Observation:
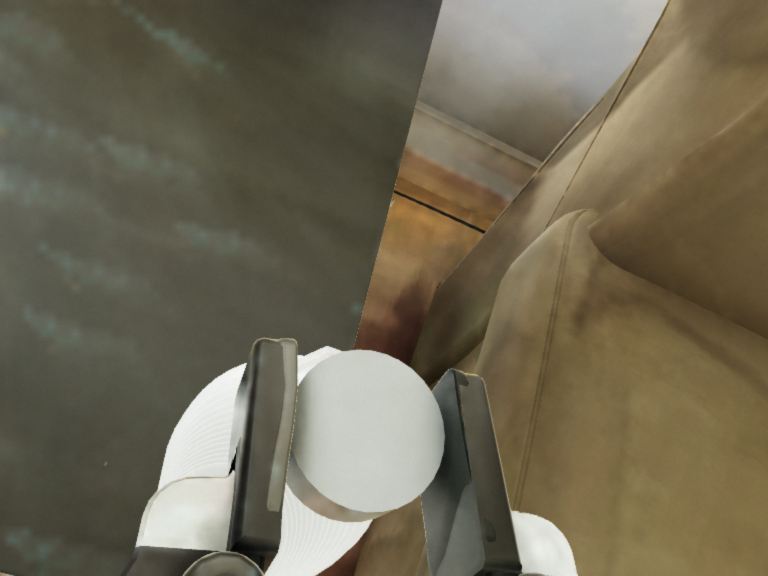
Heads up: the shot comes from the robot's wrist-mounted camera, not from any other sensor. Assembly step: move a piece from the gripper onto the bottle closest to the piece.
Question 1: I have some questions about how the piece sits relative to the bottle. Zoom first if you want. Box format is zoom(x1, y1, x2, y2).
zoom(200, 246, 530, 576)
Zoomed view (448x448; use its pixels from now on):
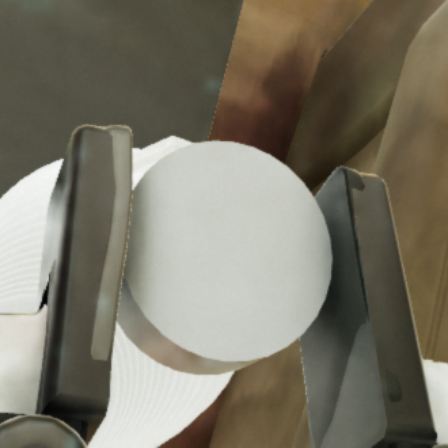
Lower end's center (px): (203, 267)
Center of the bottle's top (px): (182, 211)
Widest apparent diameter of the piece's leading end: 208 px
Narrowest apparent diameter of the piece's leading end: 193 px
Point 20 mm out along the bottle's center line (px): (224, 164)
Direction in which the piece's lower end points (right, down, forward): [-0.33, 0.45, 0.83]
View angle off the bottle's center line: 24°
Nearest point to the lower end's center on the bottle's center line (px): (187, 205)
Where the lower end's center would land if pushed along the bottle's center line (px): (198, 272)

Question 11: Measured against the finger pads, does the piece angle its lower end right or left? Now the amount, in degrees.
0°

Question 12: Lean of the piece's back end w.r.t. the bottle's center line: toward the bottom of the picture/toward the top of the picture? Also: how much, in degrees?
1° down

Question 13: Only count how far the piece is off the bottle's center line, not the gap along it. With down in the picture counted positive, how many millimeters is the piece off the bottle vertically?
8.9 mm

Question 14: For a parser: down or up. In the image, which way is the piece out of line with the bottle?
down
